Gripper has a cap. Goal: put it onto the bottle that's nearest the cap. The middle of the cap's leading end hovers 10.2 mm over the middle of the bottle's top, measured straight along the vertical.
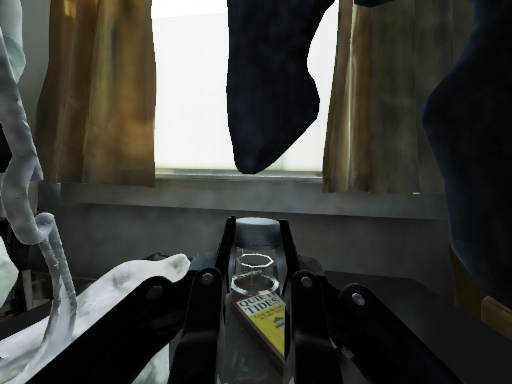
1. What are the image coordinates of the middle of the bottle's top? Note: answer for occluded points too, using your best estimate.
(254, 259)
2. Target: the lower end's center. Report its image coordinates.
(256, 243)
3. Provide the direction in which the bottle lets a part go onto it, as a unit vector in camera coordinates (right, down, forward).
[-0.04, 1.00, -0.02]
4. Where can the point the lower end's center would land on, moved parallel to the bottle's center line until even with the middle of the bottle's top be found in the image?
(255, 259)
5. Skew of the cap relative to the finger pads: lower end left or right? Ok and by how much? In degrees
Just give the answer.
0 degrees
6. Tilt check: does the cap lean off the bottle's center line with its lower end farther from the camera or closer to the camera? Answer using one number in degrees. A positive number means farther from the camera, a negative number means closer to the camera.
1
